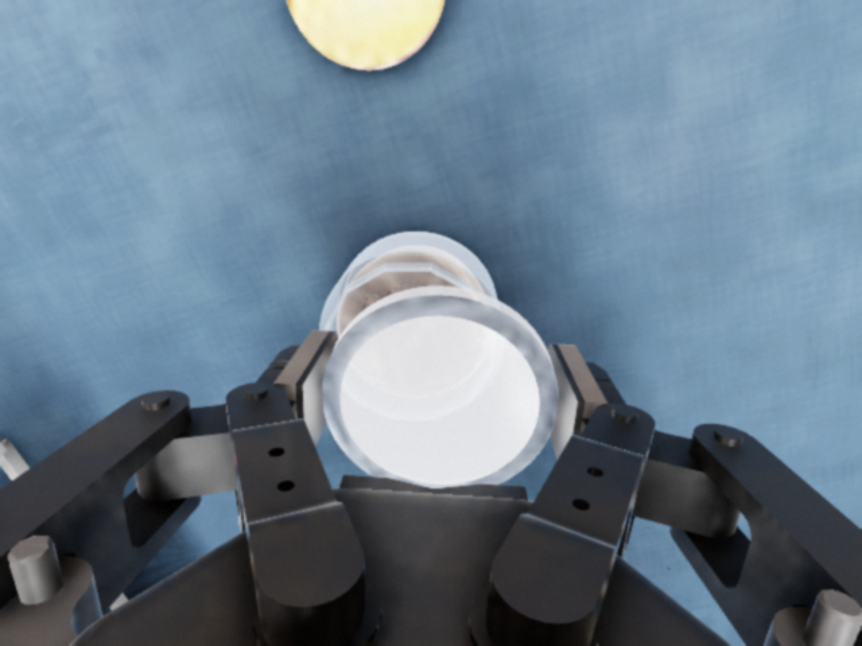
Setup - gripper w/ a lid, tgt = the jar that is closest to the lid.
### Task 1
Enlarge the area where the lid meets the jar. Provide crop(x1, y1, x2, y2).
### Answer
crop(260, 160, 700, 600)
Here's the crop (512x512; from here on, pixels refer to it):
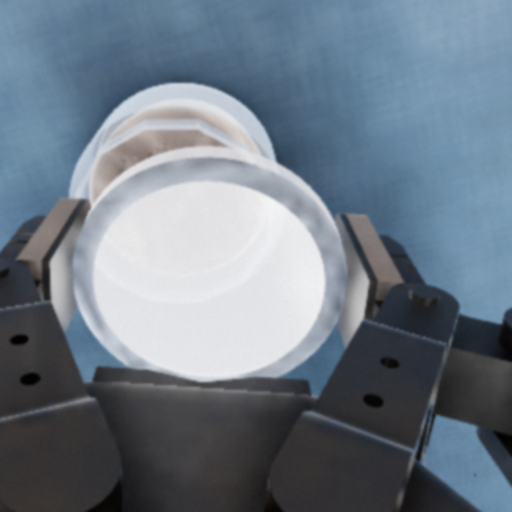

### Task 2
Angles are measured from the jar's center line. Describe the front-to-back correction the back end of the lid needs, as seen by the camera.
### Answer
Leaning toward the camera

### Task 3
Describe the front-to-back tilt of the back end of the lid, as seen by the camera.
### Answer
Leaning away from the camera

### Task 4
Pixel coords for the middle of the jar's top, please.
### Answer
x=174, y=218

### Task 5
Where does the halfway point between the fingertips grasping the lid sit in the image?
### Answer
x=210, y=244

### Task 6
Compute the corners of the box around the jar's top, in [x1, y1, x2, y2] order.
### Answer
[74, 123, 274, 303]

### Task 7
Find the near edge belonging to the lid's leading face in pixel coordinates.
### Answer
x=226, y=147

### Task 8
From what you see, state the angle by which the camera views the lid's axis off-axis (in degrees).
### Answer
32

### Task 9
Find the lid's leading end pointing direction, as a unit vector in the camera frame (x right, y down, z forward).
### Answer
[0.05, -0.42, 0.91]

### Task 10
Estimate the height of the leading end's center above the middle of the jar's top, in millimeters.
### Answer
26.4

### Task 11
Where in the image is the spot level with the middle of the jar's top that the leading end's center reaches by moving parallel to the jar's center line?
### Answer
x=212, y=220

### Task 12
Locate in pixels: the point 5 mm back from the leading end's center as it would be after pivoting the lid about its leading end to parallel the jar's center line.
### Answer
x=208, y=281

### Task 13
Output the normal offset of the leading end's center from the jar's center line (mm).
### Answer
10.3
